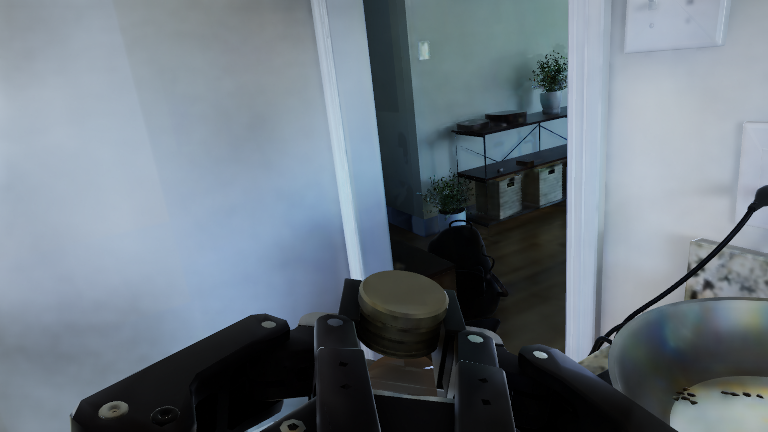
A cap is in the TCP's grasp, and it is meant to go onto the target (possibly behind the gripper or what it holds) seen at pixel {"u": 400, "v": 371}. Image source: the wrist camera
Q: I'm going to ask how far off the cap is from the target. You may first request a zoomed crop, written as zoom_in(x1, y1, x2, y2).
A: zoom_in(330, 282, 480, 432)
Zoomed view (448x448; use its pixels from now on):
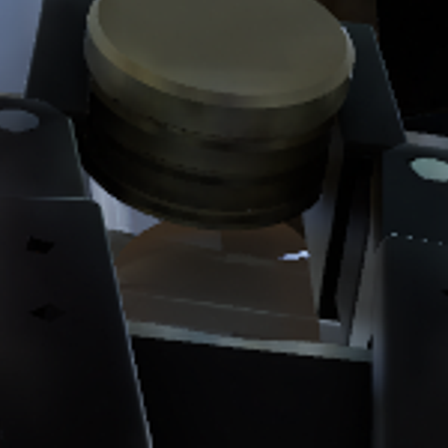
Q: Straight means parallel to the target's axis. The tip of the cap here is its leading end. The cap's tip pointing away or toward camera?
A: away
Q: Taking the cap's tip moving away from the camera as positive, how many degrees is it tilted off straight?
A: 3°
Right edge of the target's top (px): (314, 256)
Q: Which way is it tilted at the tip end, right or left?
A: left
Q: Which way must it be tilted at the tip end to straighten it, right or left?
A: right
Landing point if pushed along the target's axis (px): (215, 265)
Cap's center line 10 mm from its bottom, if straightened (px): (193, 74)
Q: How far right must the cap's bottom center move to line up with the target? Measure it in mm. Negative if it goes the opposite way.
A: -0.6
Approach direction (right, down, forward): [0.11, 0.95, 0.31]
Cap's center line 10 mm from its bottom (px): (214, 76)
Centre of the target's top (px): (211, 268)
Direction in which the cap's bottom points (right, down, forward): [-0.13, 0.93, 0.35]
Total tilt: 14°
